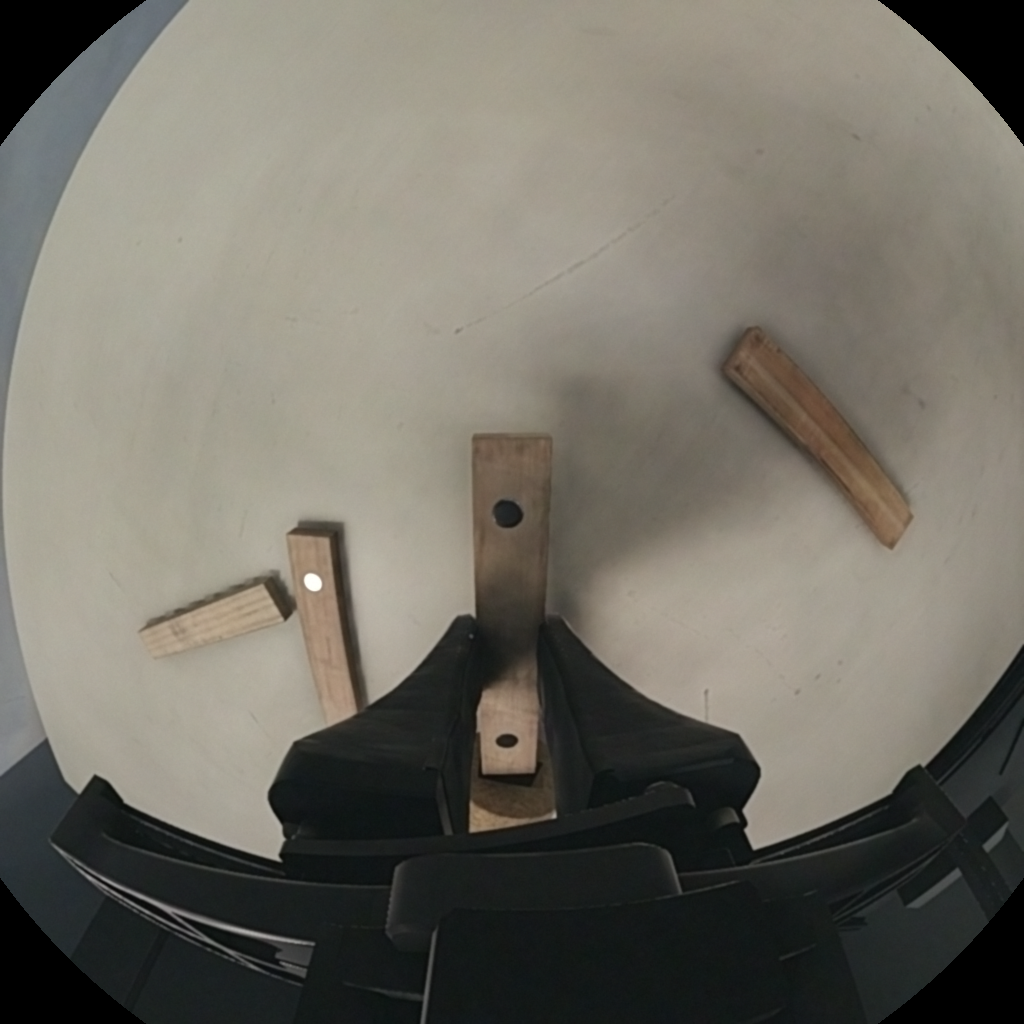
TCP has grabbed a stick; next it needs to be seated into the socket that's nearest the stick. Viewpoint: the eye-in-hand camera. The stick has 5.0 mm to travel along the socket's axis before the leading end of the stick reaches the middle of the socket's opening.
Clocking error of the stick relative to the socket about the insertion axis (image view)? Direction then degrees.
CCW 5 deg
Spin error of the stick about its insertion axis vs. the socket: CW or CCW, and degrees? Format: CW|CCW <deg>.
CCW 5
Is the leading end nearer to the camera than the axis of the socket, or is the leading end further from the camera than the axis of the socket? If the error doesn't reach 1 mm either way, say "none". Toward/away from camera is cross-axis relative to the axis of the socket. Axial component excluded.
Nearer
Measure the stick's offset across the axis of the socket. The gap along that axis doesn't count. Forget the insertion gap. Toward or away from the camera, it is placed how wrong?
Too much toward the camera
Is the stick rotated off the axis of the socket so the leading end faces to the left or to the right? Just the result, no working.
Right
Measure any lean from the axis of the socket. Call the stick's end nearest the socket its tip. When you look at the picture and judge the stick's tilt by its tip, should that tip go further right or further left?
The tip should go further left.
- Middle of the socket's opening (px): x=511, y=770
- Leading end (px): x=508, y=766
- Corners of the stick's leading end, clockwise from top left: x=482, y=758, x=533, y=757, x=535, y=773, x=482, y=774
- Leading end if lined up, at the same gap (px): x=515, y=762
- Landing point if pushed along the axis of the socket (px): x=505, y=774
